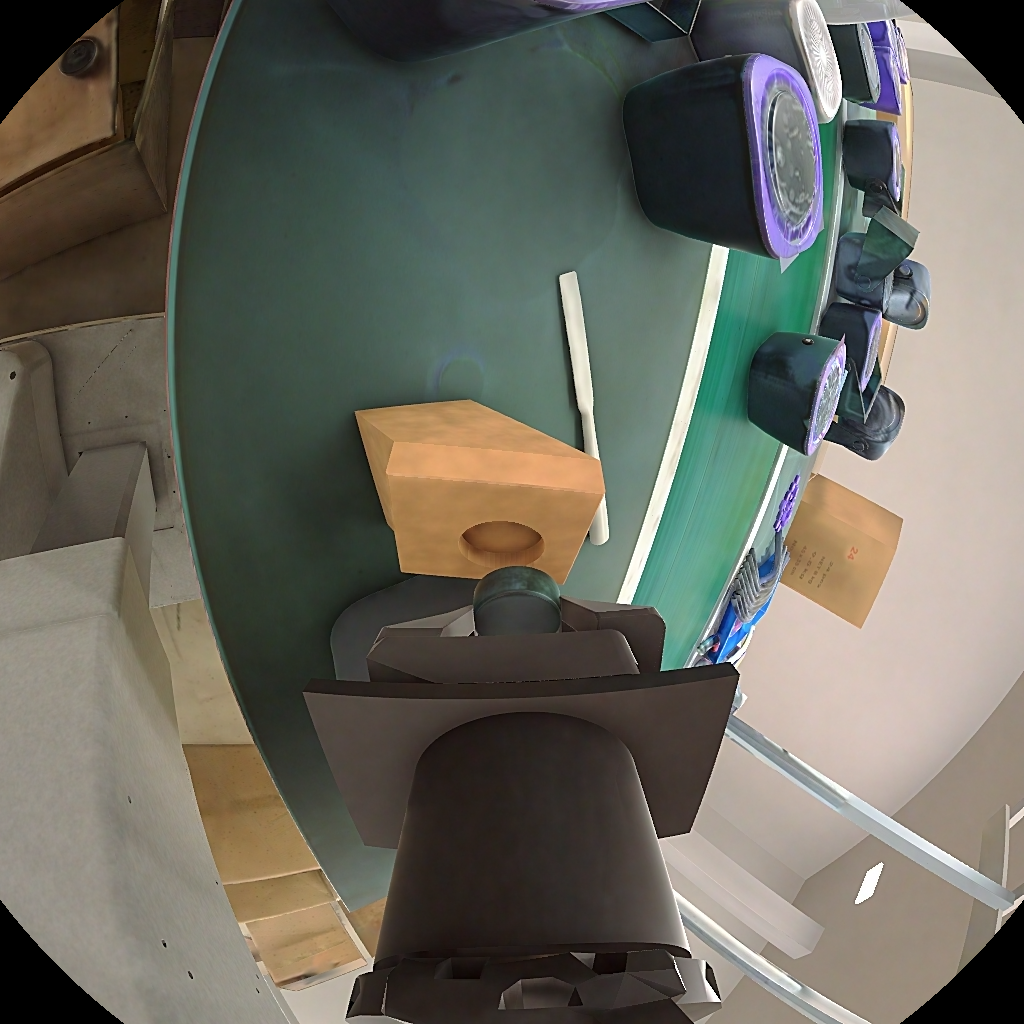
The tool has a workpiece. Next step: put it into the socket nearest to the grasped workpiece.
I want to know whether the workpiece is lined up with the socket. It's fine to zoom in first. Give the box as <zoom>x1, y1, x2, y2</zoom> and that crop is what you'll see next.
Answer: <zoom>360, 430, 590, 660</zoom>
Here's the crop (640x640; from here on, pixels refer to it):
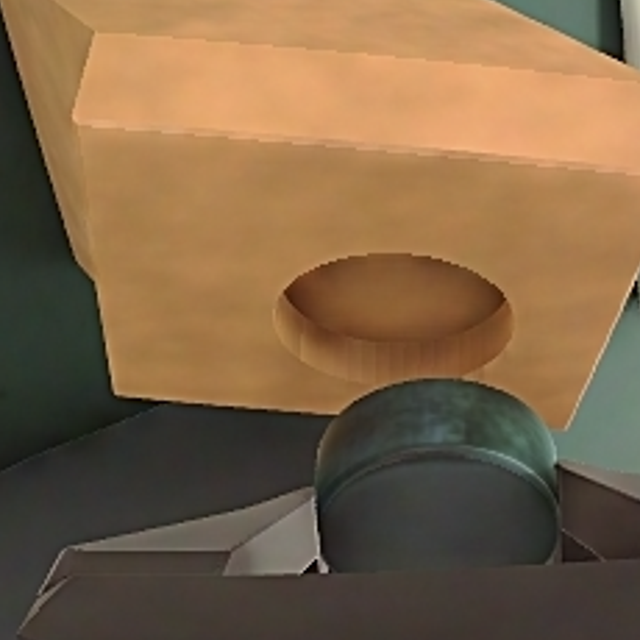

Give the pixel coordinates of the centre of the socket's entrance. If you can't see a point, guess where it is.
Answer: (393, 325)

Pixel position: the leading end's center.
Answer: (436, 464)

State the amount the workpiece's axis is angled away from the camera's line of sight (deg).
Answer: 47

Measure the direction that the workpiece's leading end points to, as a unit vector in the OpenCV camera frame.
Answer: [-0.01, -0.58, 0.81]

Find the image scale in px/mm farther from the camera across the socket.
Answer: 3.3

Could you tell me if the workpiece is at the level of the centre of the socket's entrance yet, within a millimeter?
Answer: no

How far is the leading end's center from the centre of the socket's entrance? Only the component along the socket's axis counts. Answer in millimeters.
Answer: 23.0 mm

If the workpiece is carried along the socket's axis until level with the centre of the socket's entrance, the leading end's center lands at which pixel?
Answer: (437, 343)

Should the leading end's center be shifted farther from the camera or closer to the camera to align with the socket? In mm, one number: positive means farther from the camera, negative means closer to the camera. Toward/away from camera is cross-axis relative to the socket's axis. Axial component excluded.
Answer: -5.5

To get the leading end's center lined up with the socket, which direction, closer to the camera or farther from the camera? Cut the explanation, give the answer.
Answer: closer

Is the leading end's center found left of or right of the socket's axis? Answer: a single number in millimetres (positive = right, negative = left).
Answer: 7.4

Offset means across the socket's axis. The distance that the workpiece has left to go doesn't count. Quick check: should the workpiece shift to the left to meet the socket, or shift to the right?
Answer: It should shift to the left.

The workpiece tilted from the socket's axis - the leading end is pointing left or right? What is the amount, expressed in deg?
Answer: 1 degree left

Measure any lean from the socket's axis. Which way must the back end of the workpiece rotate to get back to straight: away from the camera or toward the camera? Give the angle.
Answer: Away from the camera, 16°

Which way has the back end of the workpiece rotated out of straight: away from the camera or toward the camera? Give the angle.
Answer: Toward the camera, 16°

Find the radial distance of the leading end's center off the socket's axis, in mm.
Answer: 9.2
